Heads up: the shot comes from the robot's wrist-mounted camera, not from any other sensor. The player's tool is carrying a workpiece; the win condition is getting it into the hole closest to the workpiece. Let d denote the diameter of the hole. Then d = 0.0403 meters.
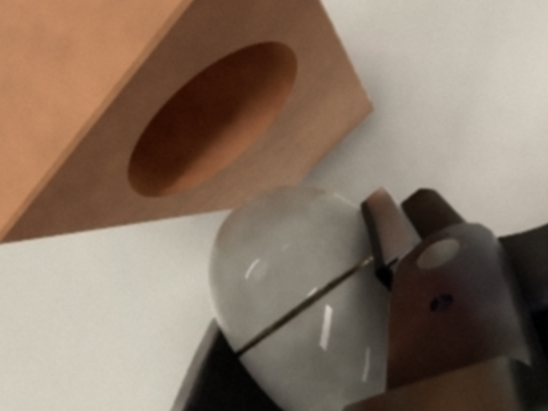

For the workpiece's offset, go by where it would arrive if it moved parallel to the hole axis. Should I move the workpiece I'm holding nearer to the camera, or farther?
I should move it nearer.

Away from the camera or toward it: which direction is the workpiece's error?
Away from the camera.

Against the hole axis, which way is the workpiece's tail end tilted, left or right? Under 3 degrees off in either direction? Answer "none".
left

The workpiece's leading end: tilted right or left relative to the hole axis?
right

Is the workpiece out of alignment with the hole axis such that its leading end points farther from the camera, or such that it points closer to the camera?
farther

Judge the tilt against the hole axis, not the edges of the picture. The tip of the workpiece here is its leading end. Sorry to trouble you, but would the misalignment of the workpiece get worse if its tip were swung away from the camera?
Yes

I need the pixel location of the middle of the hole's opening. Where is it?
(219, 128)

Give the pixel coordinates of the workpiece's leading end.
(246, 202)

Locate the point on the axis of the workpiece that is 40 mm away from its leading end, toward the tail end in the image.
(355, 353)

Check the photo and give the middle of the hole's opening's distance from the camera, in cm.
8.6 cm

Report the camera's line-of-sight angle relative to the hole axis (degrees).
68 degrees

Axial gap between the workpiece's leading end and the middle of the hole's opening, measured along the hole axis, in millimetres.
12.3 mm

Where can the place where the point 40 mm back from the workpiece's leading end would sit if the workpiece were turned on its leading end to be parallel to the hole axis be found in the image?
(367, 341)

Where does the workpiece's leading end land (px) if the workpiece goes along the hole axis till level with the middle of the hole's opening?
(210, 161)
